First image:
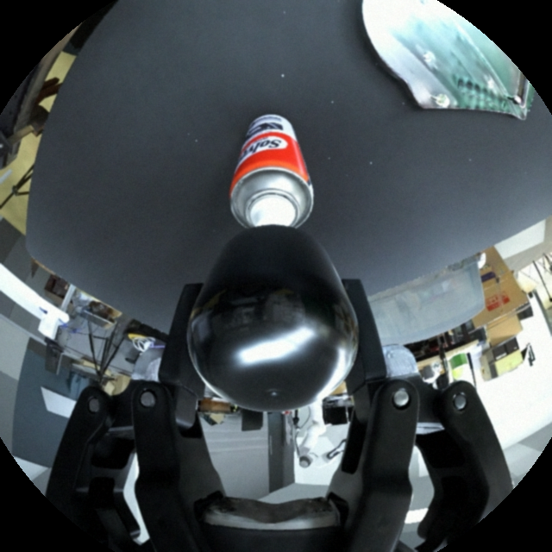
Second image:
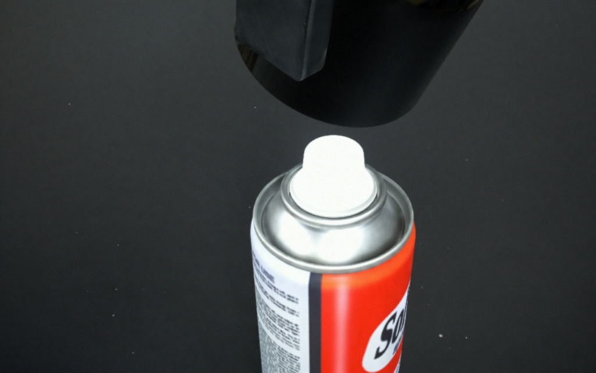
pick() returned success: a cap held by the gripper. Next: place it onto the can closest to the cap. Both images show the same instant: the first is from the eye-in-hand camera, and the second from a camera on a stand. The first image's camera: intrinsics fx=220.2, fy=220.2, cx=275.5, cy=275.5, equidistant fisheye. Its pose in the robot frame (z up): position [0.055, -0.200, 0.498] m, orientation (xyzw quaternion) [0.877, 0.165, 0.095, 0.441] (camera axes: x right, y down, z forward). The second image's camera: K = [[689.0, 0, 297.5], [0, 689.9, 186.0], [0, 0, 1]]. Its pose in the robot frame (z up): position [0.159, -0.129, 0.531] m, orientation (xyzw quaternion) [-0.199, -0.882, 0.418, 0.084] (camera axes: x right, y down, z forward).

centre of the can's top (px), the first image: (271, 230)
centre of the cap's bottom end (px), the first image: (273, 284)
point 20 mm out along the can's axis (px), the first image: (272, 258)
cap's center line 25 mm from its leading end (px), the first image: (273, 322)
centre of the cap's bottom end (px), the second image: (332, 46)
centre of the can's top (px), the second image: (334, 150)
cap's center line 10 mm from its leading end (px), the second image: (346, 18)
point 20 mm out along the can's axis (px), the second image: (335, 92)
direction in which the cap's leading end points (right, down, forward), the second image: [-0.30, 0.53, 0.80]
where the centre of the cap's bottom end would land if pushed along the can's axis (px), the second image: (331, 150)
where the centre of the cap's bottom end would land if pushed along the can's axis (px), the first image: (272, 231)

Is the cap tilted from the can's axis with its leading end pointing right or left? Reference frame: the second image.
left

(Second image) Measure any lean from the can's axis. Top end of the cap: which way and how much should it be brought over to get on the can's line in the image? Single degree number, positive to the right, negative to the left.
-19°

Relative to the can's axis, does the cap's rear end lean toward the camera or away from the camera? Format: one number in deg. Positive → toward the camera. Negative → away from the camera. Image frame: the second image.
16

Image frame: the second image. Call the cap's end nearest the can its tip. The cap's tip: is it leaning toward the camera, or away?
away

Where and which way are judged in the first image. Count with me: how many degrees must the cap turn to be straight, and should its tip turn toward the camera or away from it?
25 degrees, toward the camera.

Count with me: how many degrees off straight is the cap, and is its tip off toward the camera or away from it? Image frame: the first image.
25 degrees, away from the camera.
